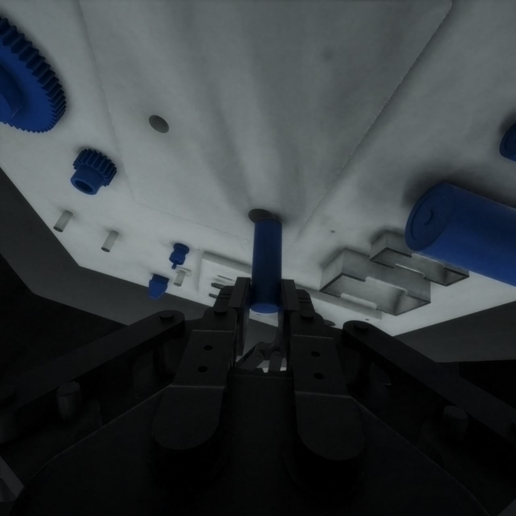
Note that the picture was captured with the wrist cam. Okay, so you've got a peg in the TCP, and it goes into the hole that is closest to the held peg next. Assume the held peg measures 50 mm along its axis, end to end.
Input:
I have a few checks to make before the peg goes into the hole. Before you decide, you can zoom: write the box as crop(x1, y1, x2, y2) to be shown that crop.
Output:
crop(170, 150, 340, 320)
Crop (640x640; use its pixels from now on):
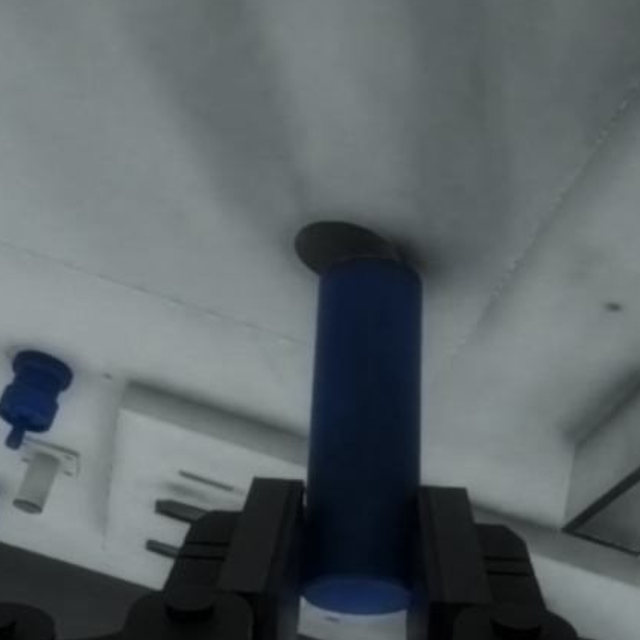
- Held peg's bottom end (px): (370, 283)
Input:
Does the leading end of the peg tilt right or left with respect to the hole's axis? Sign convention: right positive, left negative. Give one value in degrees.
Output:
-11
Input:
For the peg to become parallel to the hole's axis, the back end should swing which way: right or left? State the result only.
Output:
Left
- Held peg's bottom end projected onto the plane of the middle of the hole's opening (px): (376, 261)
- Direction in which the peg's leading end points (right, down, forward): [0.05, -0.88, 0.46]
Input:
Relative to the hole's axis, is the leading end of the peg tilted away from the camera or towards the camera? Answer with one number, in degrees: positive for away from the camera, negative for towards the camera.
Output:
2
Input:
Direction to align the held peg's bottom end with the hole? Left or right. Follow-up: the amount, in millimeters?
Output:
4.7 mm left
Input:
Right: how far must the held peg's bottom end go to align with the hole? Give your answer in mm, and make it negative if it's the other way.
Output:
-4.7
